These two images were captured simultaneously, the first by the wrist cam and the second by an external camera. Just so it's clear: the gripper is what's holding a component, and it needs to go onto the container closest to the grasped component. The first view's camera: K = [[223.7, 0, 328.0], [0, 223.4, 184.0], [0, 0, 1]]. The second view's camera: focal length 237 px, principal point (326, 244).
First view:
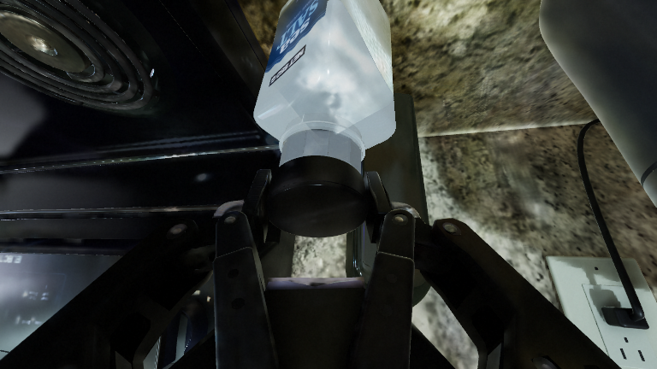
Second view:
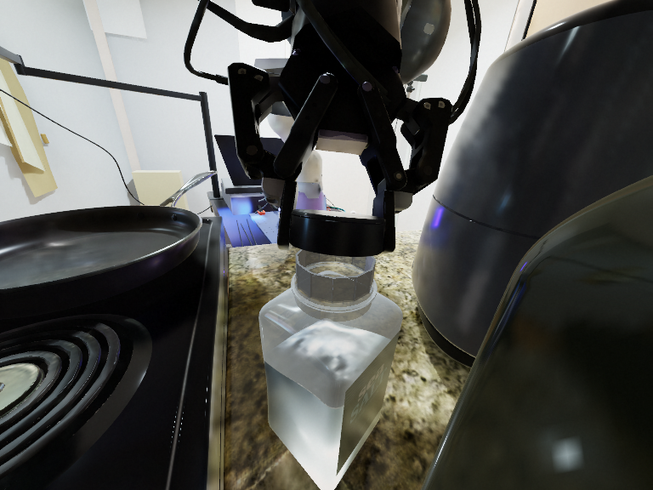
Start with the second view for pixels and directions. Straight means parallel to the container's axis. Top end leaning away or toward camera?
away
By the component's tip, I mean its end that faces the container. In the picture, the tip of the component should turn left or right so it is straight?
right
